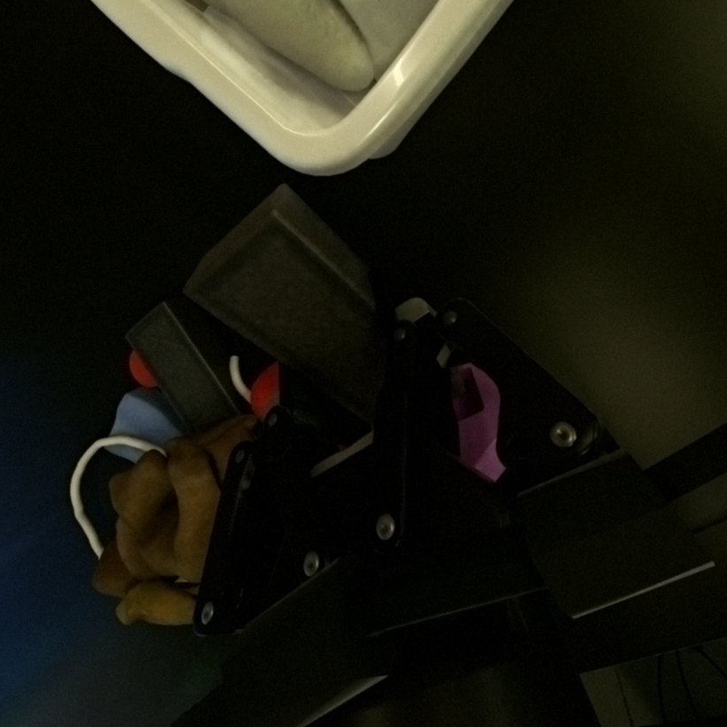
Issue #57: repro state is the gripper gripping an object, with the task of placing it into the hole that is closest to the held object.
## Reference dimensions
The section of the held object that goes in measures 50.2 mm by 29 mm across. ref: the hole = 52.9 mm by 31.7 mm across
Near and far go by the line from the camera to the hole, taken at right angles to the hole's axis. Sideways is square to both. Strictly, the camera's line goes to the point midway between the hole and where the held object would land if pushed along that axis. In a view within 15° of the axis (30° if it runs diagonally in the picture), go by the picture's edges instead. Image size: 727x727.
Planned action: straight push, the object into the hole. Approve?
No. Swing the object's tail end 5° right and 2° farther from the camera, pivoting on its leading end. Shift the object 3.0 mm closer to the camera. Then push it straight in.
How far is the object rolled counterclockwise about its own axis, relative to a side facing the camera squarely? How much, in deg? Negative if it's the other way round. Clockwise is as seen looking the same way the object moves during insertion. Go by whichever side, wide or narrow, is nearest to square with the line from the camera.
-28
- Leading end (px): (422, 395)
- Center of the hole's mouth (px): (434, 407)
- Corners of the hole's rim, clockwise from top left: (392, 405), (470, 365), (485, 409), (395, 451)
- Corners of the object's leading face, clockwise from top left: (384, 397), (453, 353), (468, 392), (389, 439)
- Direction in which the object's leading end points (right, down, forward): [0.62, 0.61, 0.49]
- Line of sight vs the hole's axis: 47°
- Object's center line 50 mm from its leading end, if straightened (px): (367, 335)
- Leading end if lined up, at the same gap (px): (425, 397)
